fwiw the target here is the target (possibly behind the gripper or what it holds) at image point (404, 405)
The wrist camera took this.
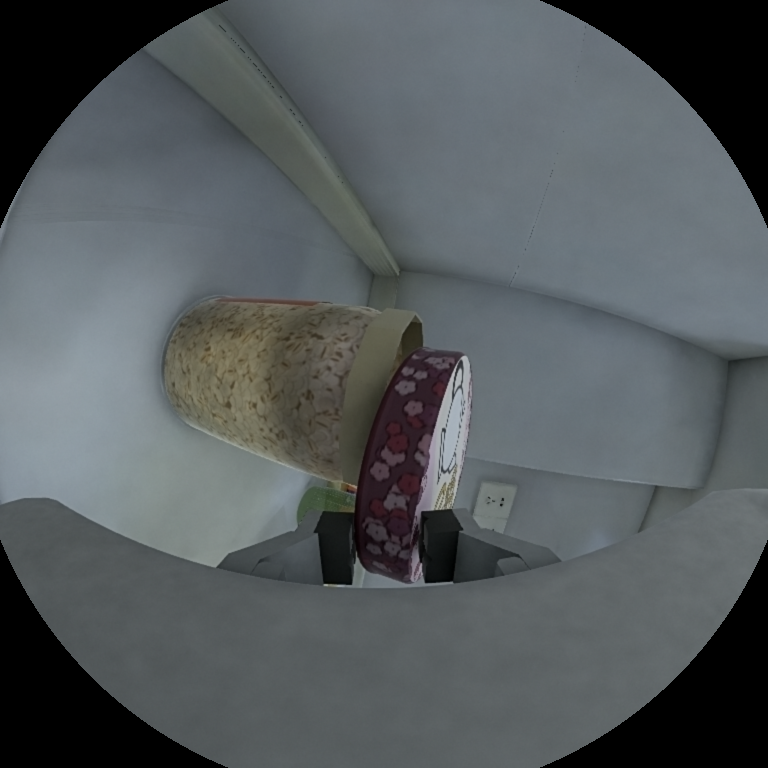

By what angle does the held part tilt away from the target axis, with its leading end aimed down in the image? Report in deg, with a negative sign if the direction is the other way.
+1.3
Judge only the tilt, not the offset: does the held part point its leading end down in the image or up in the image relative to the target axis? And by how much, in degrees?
down, 1.3°
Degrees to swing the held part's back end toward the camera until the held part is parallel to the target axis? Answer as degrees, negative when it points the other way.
-10.4
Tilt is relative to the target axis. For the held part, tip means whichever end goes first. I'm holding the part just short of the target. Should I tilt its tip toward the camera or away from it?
Toward the camera.
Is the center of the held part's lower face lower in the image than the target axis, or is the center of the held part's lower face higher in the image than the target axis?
lower
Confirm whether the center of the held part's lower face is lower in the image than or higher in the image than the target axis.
lower
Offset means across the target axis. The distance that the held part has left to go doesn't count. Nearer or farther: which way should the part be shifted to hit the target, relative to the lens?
Farther
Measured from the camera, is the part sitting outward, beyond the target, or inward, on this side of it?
Inward
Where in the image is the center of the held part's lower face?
(410, 462)
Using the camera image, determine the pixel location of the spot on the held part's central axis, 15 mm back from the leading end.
(443, 469)
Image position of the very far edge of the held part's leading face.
(435, 459)
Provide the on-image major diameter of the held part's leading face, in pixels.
231 px
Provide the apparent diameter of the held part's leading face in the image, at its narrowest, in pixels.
73 px
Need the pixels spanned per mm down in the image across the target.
1.9
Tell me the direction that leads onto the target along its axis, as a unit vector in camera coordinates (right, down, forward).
[-0.95, -0.18, 0.25]
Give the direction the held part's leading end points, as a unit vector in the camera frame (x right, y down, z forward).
[-0.90, -0.12, 0.41]
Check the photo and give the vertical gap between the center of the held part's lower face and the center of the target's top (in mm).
11 mm
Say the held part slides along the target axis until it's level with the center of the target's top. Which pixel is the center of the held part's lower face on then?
(387, 457)
